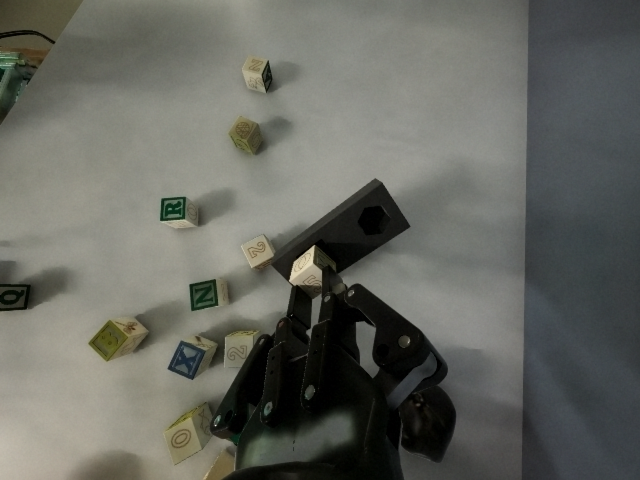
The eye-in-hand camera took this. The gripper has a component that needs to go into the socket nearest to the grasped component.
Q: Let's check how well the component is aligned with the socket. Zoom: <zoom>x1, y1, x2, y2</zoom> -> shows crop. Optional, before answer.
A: <zoom>270, 200, 370, 300</zoom>
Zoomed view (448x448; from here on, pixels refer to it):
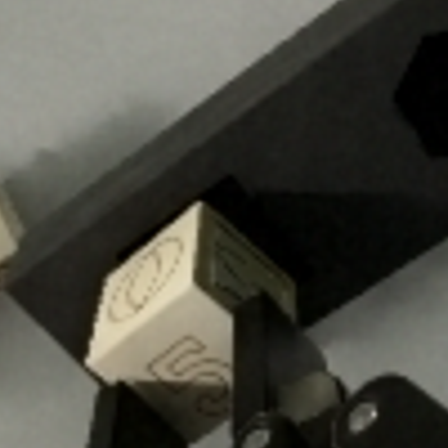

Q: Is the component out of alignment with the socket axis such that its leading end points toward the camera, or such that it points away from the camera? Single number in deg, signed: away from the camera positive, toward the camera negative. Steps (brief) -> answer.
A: If it were straight, the component would be seen about 30° from end-on
It's seen about 36° from end-on
Its tail end leans 36 - 30 = 6° away from the camera, so its leading end points toward the camera
So: -6

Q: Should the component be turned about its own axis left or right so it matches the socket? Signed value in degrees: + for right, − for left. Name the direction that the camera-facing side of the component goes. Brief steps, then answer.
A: Across its leading end, its midline runs from (152, 238) to (246, 319)
Matched to the socket, that would run from (157, 234) to (241, 323)
So it's rolled about 6° left
So: 6

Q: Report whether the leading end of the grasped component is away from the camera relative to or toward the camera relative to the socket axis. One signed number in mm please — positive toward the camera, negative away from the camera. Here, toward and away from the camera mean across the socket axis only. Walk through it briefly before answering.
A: Leading end at (200, 279), socket at (216, 264)
Gap along the axis ≈ 3.1 mm
Pushed straight in, it lands at (200, 273)
Its miss has a component of 8.3 px away from the camera
Scale that way ≈ 3.87 px/mm
Offset = 8.3 / 3.87 = 2.1 mm
So: -2.1
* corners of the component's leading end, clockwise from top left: (105, 277), (202, 197), (296, 281), (199, 355)
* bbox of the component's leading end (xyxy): [105, 197, 296, 355]
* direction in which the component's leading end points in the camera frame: [0.04, -0.49, 0.87]
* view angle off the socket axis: 29°
